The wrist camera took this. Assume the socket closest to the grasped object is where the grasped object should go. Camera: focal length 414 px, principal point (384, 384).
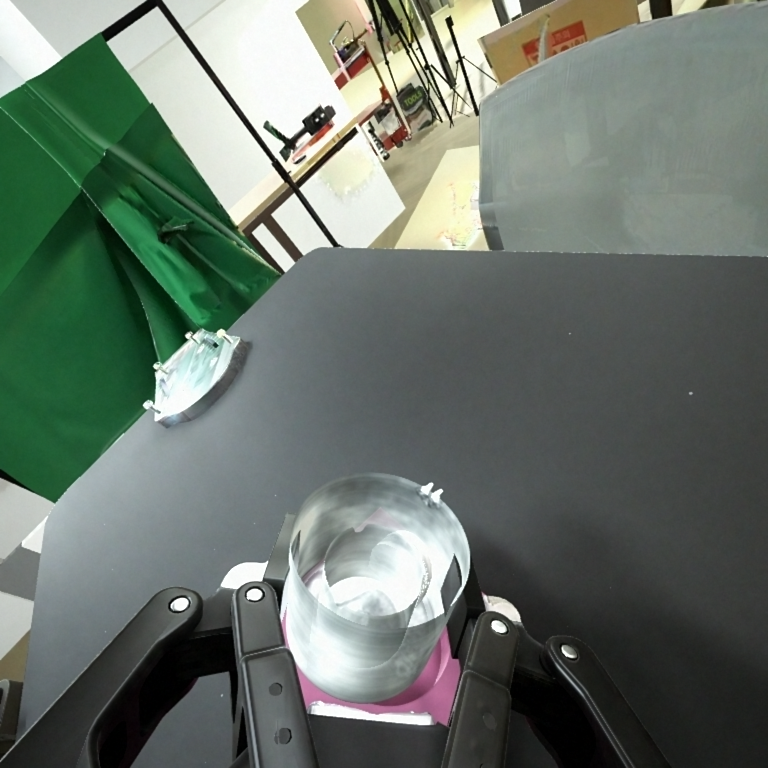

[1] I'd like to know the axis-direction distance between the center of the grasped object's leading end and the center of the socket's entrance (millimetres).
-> 23.5
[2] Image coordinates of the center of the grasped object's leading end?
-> (361, 618)
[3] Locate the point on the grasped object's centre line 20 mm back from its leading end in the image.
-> (368, 588)
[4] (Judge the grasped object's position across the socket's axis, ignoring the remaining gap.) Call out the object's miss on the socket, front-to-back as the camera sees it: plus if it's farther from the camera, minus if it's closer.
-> -10.9 mm
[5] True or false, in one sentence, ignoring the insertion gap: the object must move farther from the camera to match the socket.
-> True, it must move farther from the camera.
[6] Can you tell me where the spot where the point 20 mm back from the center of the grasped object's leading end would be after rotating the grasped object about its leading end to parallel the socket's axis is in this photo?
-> (367, 595)
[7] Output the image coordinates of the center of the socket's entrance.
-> (386, 624)
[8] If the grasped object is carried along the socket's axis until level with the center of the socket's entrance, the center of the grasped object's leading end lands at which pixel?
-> (355, 641)
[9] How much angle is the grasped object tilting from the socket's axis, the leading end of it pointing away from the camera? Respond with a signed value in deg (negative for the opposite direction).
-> -7
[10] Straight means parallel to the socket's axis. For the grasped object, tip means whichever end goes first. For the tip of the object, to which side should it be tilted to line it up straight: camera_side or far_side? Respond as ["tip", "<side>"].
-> ["tip", "far_side"]
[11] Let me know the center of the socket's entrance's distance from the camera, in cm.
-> 21.3 cm
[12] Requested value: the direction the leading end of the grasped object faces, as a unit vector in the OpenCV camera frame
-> [-0.16, 0.84, 0.52]
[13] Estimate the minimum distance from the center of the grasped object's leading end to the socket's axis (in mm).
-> 15.1
